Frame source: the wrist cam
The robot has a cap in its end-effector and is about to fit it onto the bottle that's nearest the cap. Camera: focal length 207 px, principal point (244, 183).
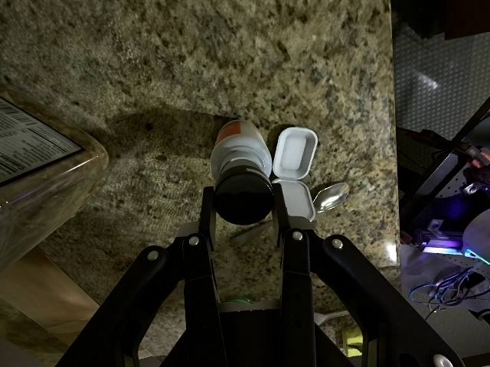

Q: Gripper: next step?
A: Move the cap 8.4 mm toward the camera. Then guide it straight on.
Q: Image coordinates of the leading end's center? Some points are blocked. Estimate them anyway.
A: (243, 191)
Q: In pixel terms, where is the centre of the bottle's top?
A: (241, 178)
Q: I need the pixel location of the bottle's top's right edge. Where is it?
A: (264, 177)
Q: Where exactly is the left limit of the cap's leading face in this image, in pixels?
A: (215, 192)
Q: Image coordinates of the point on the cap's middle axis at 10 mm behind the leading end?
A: (243, 198)
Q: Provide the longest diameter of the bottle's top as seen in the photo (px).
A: 45
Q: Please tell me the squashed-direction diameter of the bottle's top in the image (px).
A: 40
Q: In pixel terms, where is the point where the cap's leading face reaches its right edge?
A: (271, 189)
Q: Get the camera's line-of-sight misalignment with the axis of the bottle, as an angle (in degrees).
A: 24
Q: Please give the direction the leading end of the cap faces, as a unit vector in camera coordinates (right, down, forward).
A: [-0.04, -0.46, 0.89]
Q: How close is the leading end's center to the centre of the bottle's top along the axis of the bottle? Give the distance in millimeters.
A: 2.9 mm
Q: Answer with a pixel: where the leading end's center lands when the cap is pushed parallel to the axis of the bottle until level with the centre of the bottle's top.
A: (243, 189)
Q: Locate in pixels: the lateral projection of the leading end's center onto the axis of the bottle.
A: (242, 180)
